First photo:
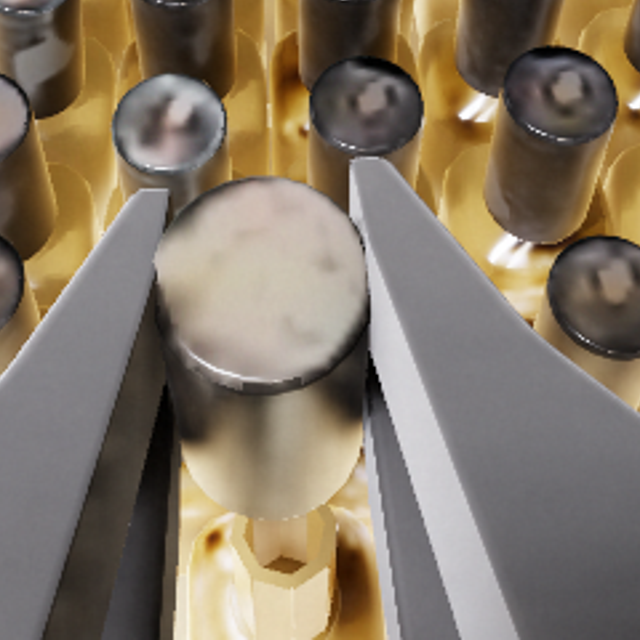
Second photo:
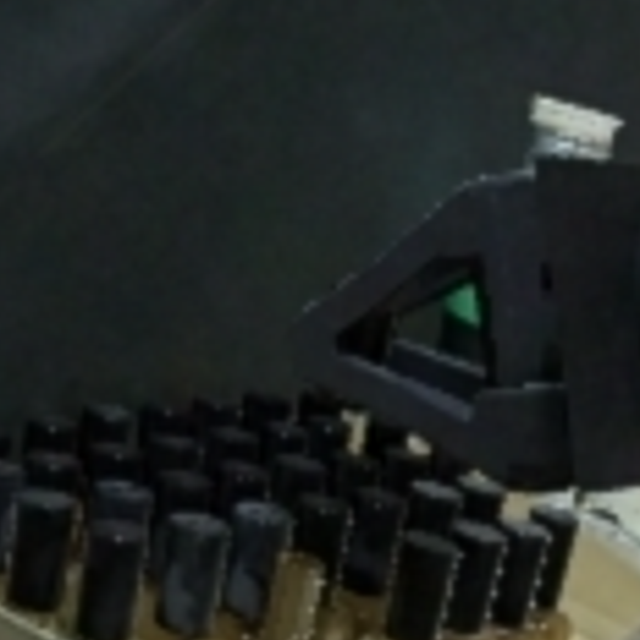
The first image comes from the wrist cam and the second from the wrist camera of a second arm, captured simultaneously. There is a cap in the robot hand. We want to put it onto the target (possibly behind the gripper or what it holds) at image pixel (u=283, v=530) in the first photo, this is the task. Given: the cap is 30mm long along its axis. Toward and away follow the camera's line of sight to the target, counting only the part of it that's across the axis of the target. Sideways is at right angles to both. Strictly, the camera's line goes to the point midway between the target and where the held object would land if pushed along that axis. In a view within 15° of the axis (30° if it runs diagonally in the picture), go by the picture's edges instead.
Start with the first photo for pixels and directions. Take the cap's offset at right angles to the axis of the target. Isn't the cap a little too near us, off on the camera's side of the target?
Yes
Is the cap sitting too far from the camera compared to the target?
No
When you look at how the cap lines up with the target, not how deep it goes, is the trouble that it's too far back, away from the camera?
No
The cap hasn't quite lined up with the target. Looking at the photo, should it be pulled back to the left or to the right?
It should be pulled back to the right.
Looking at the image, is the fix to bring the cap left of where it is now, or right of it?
The fix is to bring it right.
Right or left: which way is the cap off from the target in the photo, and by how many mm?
Left, 0.9 mm
